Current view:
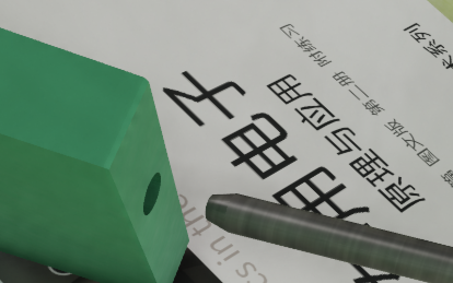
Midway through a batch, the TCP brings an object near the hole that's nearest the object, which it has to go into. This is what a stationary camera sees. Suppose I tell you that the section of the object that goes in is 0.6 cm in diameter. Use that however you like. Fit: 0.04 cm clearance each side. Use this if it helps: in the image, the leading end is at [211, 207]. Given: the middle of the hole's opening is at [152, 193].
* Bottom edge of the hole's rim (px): [145, 215]
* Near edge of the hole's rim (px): [146, 192]
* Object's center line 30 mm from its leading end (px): [403, 255]
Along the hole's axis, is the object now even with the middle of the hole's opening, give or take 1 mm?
No
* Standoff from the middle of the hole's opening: 9.1 mm
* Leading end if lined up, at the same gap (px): [211, 213]
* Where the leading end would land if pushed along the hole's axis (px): [151, 188]
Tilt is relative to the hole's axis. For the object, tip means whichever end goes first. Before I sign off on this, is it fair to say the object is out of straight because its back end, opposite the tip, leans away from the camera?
No
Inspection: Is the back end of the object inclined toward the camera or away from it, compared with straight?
The back end is inclined 11° toward the camera.
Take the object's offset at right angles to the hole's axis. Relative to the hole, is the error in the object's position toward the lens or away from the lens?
Toward the lens
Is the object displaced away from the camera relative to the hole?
No
